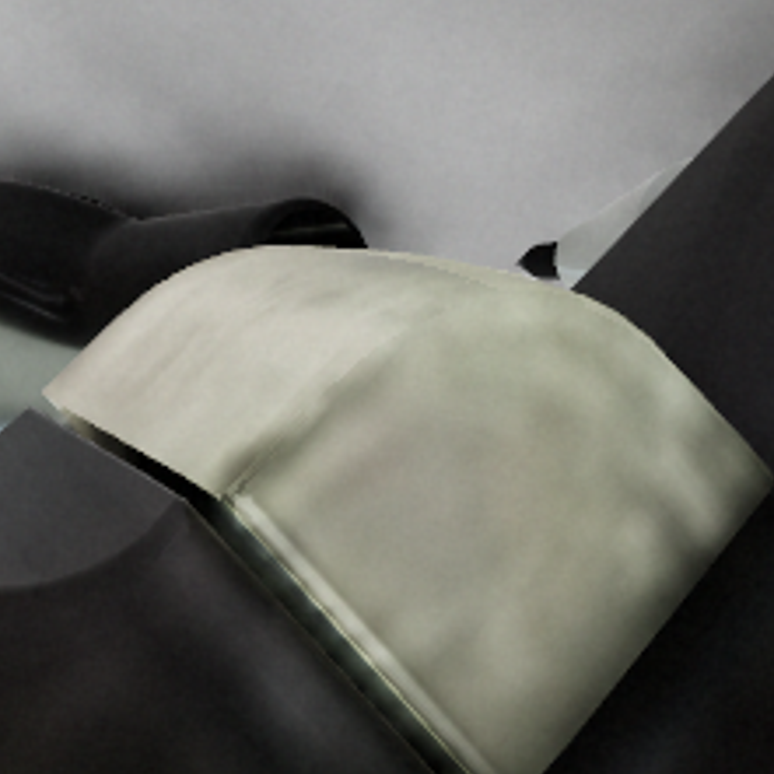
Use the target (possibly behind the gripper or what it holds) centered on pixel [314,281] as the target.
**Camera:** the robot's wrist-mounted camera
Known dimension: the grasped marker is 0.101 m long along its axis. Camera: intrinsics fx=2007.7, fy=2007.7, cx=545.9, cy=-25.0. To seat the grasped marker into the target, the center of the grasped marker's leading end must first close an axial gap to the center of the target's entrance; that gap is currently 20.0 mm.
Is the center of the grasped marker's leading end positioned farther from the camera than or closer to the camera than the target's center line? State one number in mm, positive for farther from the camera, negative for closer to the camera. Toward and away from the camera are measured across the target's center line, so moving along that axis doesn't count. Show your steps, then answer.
Leading end at [515, 263], target at [314, 281]
Gap along the axis ≈ 20.0 mm
Pushed straight in, it lands at [270, 288]
Its miss has a component of 44.7 px closer to the camera
Scale that way ≈ 13.27 px/mm
Offset = 44.7 / 13.27 = 3.4 mm
Answer: -3.4

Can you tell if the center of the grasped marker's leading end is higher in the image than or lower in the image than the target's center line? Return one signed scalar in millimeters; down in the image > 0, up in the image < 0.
+0.2
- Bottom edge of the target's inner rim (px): [320, 354]
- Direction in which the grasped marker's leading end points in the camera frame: [-0.63, 0.15, 0.76]
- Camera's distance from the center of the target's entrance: 12.1 cm
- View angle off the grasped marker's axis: 38°
